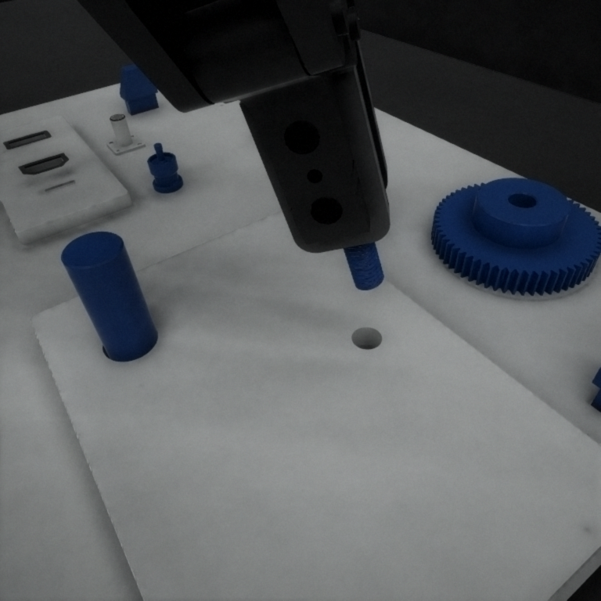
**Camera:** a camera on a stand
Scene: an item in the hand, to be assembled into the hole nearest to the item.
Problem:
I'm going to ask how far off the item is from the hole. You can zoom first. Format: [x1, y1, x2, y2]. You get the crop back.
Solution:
[300, 230, 460, 390]
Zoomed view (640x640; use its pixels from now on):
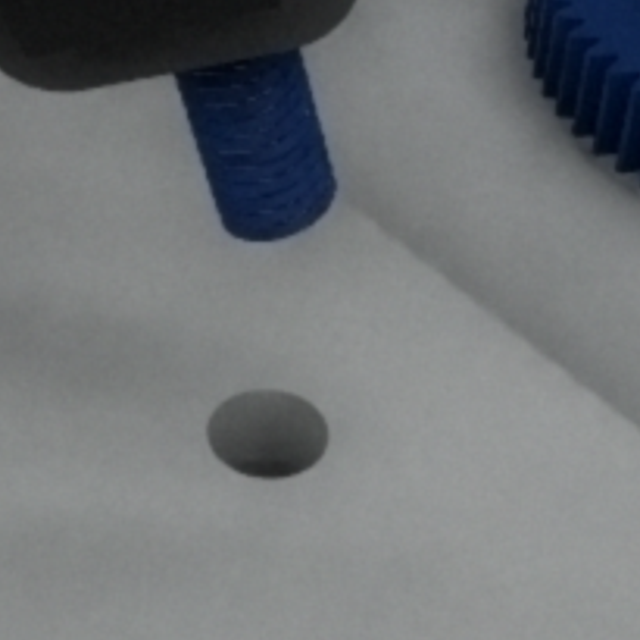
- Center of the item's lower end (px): (277, 201)
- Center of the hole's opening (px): (267, 431)
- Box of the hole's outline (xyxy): [208, 388, 327, 476]
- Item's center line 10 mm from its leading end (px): (241, 86)
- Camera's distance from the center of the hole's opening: 15.4 cm
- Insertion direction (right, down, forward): [0.05, 0.73, 0.69]
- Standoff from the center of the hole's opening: 23.1 mm
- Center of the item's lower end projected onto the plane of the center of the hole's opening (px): (265, 431)
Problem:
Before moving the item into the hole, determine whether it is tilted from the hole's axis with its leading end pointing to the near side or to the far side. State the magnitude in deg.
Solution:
Near side, 1 deg
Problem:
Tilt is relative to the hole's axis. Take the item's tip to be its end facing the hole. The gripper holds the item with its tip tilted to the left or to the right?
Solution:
The tip is tilted to the right.
